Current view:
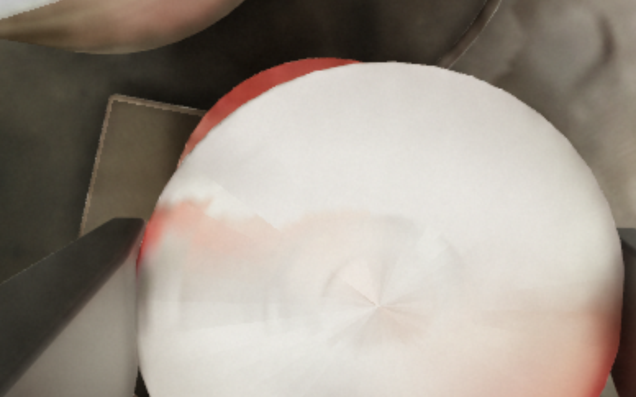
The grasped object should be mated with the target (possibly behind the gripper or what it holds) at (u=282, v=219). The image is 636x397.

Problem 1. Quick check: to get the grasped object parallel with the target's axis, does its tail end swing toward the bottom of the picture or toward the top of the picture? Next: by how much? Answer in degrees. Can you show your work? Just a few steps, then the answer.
Leading end at (321, 205)
50 mm back along its center line: (354, 273)
If it were straight, that would be at (345, 261)
The difference has a component of 12.5 px toward the bottom of the picture
At about 7.56 px/mm, that's 12.5 / 7.56 = 1.7 mm
Its tail end leans asin(1.7 / 50) = 2° that way, so its leading end points toward the top of the picture
Answer: 2° up
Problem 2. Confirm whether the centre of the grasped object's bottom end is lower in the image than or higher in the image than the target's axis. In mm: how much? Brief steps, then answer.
Leading end at (321, 205), target at (282, 219)
Gap along the axis ≈ 5.4 mm
Pushed straight on, it lands at (319, 201)
Its miss has a component of 17.8 px toward the top of the picture
Scale that way ≈ 5.12 px/mm
Offset = 17.8 / 5.12 = 3.5 mm
Answer: 3.5 mm higher
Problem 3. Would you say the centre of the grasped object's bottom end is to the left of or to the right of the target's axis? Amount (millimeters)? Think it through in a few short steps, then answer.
Leading end at (321, 205), target at (282, 219)
Gap along the axis ≈ 5.4 mm
Pushed straight on, it lands at (319, 201)
Its miss has a component of 36.8 px right
Scale that way ≈ 5.16 px/mm
Offset = 36.8 / 5.16 = 7.1 mm
Answer: 7.1 mm right
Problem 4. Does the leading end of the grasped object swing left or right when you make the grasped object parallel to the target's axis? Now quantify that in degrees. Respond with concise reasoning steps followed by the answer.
Leading end at (321, 205)
50 mm back along its center line: (354, 273)
If it were straight, that would be at (345, 261)
The difference has a component of 9.4 px right
At about 7.67 px/mm, that's 9.4 / 7.67 = 1.2 mm
Its tail end leans asin(1.2 / 50) = 1° that way, so its leading end points left
Answer: 1° right
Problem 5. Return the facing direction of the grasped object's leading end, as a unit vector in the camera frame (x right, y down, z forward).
[0.00, -0.10, 0.99]
